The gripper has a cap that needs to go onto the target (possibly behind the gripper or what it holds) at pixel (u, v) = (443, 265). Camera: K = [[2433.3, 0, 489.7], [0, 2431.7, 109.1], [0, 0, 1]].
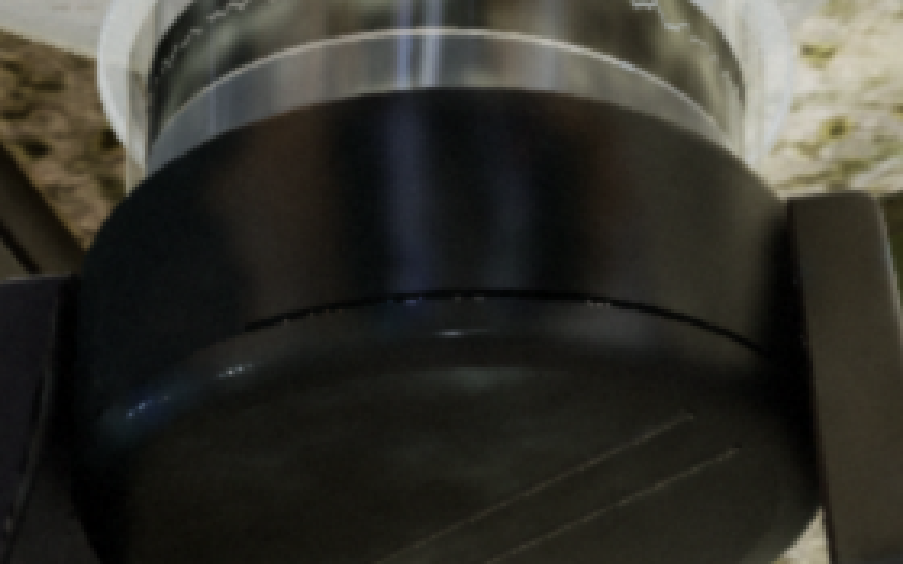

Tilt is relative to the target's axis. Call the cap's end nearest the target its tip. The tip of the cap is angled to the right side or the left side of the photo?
It is angled to the left side.
